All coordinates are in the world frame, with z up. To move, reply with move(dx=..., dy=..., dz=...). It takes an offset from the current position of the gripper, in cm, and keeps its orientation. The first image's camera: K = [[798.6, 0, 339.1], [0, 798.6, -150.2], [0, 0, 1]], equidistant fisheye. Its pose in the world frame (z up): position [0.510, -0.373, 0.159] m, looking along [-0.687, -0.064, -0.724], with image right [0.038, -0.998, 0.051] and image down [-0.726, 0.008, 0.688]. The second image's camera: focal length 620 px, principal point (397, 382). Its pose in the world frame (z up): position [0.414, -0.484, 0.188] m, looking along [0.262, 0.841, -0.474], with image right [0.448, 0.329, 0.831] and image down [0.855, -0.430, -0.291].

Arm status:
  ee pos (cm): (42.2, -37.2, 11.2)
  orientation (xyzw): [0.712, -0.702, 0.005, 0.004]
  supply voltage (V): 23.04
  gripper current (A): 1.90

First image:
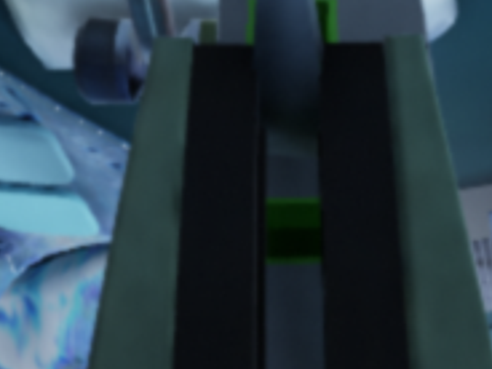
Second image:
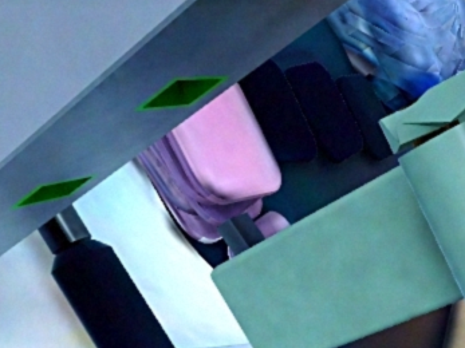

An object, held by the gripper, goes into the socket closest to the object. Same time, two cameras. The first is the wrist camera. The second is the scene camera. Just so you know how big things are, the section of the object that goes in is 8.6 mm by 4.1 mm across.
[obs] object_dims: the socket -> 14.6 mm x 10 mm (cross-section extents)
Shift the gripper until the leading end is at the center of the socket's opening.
move(dx=-2.4, dy=0.0, dz=0.5)
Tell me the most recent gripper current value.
1.90 A
